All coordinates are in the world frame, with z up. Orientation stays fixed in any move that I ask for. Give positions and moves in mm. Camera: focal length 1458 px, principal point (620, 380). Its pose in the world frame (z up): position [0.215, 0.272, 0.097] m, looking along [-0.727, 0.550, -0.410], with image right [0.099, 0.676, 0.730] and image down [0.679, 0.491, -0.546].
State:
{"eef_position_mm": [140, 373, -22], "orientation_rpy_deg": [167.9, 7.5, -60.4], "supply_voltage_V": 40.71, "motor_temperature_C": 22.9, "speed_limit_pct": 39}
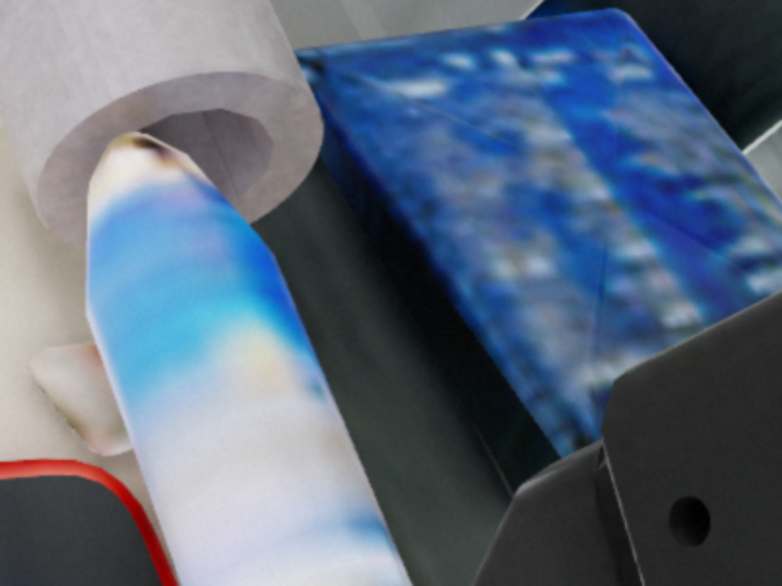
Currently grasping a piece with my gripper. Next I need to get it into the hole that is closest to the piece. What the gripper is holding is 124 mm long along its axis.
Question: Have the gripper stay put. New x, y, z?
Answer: [140, 373, -22]

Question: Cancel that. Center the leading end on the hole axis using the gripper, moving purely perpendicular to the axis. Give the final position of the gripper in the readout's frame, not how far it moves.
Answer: [134, 383, -24]
